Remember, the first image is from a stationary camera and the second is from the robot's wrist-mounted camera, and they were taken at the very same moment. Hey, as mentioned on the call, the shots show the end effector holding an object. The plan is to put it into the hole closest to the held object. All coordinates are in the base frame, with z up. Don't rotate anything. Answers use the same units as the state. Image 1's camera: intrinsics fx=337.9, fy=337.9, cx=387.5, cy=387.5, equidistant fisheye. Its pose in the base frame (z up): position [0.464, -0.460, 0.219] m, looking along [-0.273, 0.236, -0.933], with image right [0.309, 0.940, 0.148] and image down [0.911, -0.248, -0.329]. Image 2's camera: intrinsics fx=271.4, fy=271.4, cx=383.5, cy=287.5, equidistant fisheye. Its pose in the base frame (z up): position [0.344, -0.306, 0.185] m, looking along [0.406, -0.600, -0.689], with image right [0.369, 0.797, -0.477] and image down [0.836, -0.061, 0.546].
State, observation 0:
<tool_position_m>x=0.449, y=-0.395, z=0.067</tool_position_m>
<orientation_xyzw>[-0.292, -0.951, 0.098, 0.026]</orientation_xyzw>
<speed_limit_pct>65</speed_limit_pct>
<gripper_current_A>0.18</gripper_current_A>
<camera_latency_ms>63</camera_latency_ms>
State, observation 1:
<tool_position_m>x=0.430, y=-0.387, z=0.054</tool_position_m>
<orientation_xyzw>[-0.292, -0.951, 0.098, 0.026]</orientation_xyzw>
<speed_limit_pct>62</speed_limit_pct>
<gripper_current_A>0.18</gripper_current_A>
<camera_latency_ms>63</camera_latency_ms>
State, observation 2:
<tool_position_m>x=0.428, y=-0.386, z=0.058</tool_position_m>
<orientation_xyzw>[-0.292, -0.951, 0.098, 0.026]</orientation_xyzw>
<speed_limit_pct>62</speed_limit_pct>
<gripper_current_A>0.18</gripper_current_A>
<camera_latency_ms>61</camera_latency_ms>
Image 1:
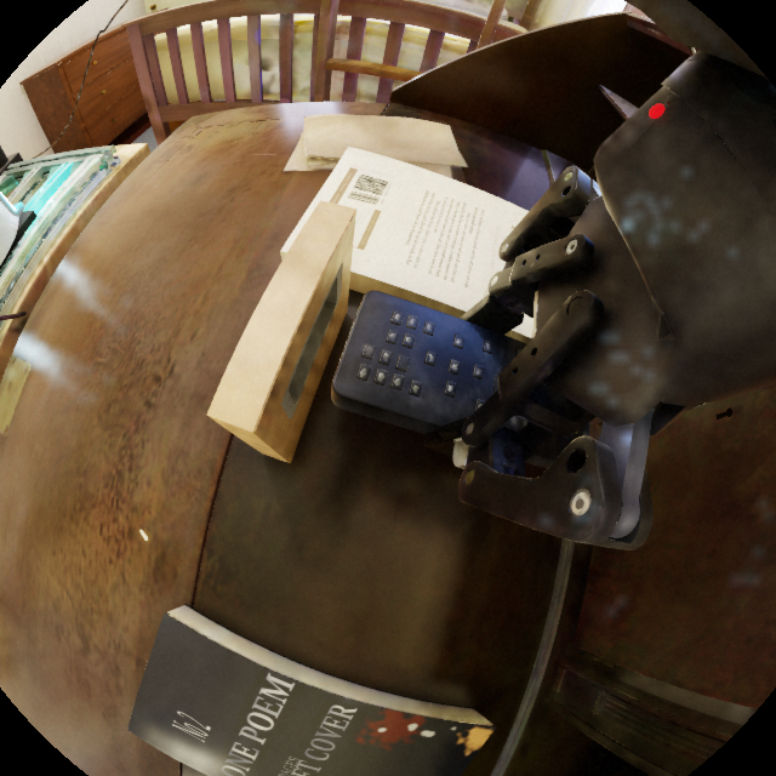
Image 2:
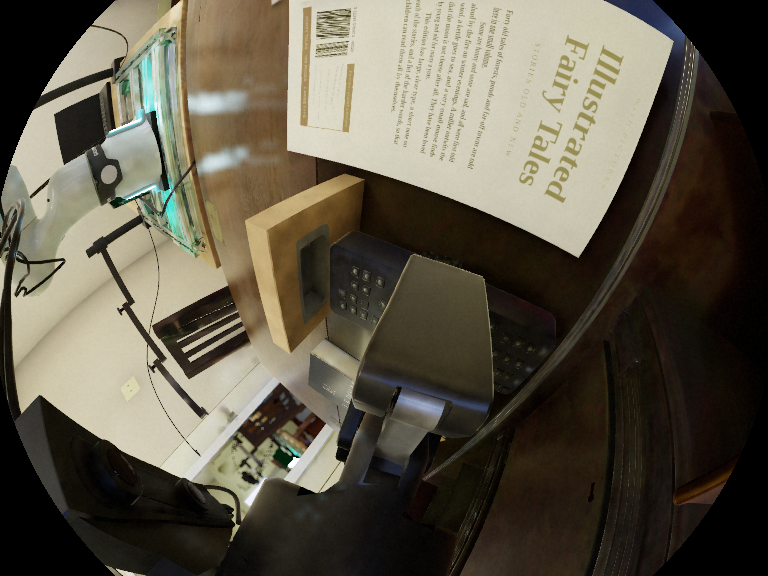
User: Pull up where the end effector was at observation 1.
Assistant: x=0.430, y=-0.387, z=0.054
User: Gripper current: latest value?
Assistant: 0.18 A
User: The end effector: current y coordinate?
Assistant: -0.386
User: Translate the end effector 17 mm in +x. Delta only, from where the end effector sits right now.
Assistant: x=0.017, y=0.000, z=0.000
